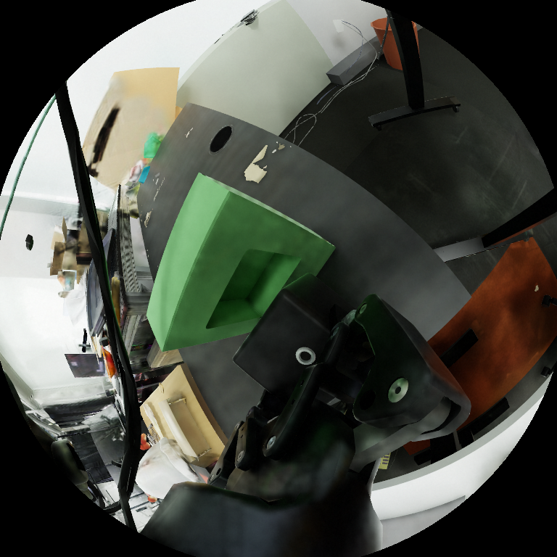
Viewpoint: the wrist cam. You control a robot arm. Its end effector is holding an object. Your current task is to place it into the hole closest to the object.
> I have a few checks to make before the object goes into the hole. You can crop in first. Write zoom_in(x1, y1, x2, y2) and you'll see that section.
zoom_in(190, 210, 370, 390)
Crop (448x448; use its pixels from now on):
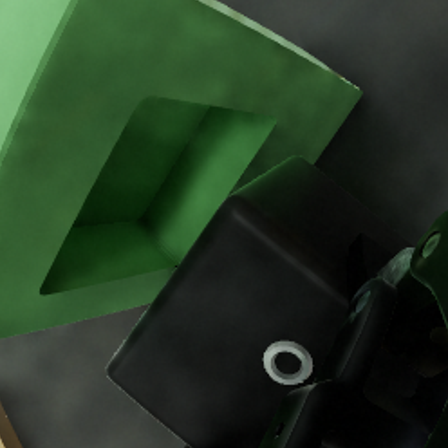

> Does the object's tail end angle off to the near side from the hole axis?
No

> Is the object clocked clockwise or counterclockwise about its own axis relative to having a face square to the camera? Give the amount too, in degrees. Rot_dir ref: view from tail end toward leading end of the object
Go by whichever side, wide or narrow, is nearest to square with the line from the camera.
Counterclockwise, 28°

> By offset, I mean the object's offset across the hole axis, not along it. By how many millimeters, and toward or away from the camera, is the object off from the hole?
7.1 mm away from the camera.

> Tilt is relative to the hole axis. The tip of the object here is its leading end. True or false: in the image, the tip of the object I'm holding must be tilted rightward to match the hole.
True
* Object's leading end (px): [205, 254]
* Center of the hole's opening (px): [165, 201]
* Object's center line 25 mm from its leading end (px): [265, 301]
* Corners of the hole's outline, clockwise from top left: [148, 85], [279, 118], [177, 269], [36, 296]
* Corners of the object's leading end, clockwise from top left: [231, 184], [294, 152], [191, 292], [100, 370]
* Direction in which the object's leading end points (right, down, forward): [-0.77, -0.60, 0.20]
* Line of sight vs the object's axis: 83°
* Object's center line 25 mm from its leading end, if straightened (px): [257, 307]
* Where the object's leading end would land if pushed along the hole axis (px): [167, 213]
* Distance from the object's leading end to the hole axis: 7.5 mm
